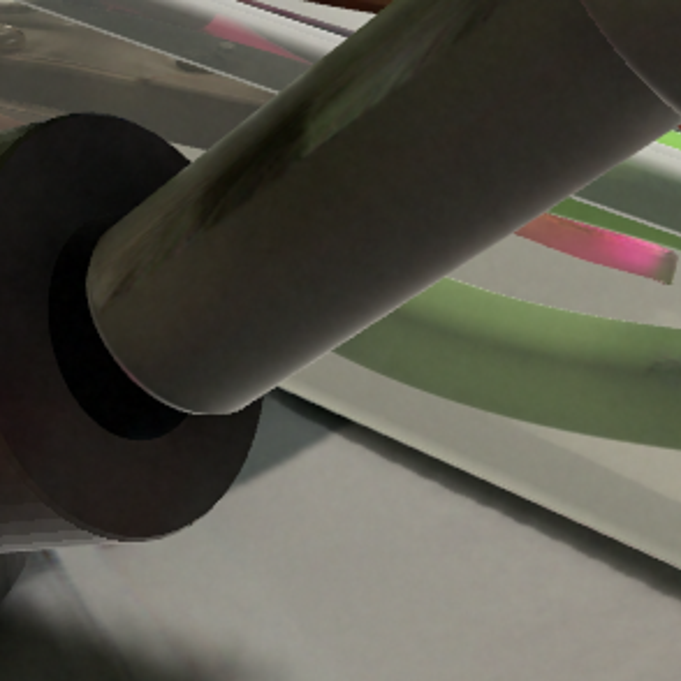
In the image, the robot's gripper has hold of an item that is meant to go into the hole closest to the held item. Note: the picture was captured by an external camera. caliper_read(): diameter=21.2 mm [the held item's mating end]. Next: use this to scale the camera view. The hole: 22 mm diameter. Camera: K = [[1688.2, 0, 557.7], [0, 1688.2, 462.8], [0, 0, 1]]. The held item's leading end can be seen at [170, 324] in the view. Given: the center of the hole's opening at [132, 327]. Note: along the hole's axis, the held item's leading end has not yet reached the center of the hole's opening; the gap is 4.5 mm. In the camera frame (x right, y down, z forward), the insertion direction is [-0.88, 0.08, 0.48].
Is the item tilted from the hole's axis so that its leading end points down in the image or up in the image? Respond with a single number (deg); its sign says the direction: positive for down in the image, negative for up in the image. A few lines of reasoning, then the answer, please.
Leading end at [170, 324]
50 mm back along its center line: [569, 33]
If it were straight, that would be at [640, 252]
The difference has a component of 228.9 px up in the image
At about 12.47 px/mm, that's 228.9 / 12.47 = 18.4 mm
Its back end leans asin(18.4 / 50) = 22° that way, so its leading end points down in the image
Final answer: 22
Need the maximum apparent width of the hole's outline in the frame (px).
229 px
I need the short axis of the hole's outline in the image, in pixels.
156 px
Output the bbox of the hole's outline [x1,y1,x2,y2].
[48, 213, 208, 439]
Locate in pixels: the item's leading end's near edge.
[93, 336]
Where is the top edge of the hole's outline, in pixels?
[112, 213]
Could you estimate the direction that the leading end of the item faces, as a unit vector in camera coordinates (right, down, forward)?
[-0.76, 0.43, 0.48]
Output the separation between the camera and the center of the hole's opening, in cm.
16.9 cm
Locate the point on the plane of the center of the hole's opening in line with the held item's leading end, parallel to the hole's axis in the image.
[134, 330]
